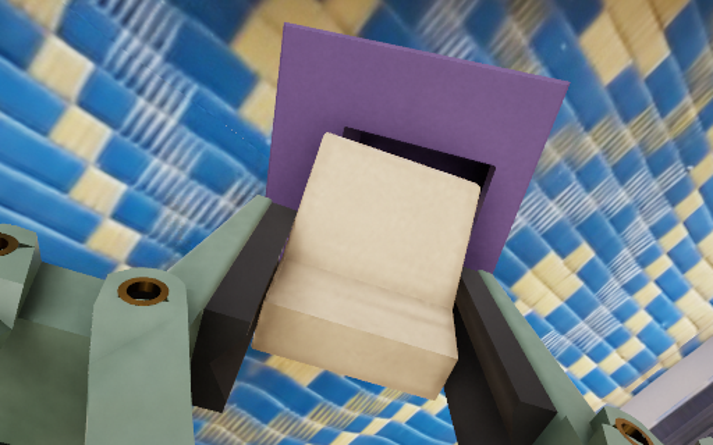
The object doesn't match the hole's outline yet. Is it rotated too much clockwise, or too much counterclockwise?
It's rotated too much clockwise.

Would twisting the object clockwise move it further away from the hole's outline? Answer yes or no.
Yes

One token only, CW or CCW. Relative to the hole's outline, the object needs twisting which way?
CCW

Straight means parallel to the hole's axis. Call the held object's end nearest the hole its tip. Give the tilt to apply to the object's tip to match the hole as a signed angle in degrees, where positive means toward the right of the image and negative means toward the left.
+16°

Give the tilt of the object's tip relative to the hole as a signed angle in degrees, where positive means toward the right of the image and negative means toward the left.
-16°

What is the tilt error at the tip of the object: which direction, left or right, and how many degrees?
Left, 16°

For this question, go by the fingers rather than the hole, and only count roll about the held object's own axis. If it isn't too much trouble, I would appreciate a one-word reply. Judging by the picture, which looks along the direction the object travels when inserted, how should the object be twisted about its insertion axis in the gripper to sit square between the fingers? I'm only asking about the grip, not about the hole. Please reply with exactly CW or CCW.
CW

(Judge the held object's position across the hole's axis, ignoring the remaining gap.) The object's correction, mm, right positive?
4.0 mm

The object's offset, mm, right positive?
-4.0 mm

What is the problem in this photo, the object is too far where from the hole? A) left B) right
A
